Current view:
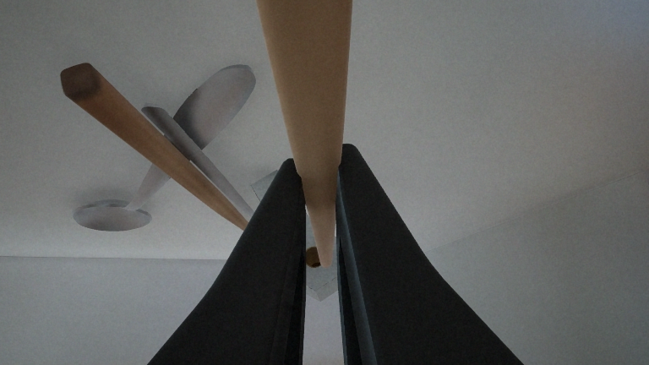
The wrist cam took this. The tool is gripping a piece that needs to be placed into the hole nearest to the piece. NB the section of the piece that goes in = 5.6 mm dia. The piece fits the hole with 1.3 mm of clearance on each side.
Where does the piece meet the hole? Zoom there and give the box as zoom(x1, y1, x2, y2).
zoom(270, 210, 370, 310)
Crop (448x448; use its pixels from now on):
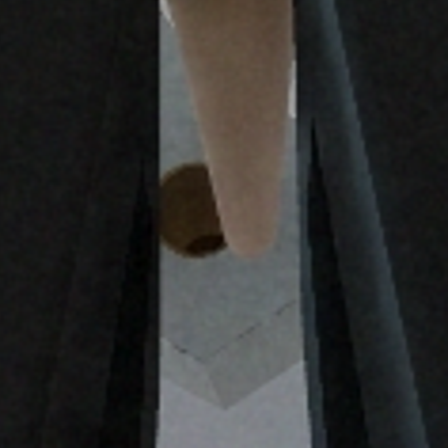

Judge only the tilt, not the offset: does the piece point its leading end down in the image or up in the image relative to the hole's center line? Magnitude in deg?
0 degrees

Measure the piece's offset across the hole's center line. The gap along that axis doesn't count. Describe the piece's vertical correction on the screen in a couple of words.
Move it up
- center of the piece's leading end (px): (250, 233)
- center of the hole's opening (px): (197, 209)
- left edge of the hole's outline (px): (152, 209)
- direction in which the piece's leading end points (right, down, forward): [0.02, 0.35, 0.94]
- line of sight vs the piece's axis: 10 degrees
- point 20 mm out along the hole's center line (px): (185, 167)

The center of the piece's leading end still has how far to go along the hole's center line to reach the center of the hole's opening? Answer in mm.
Hard to tell when looking along the axis: roughly 10 to 29 mm. A look from the side would settle it.
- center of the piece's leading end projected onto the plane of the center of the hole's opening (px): (254, 260)
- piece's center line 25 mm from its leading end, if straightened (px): (243, 177)
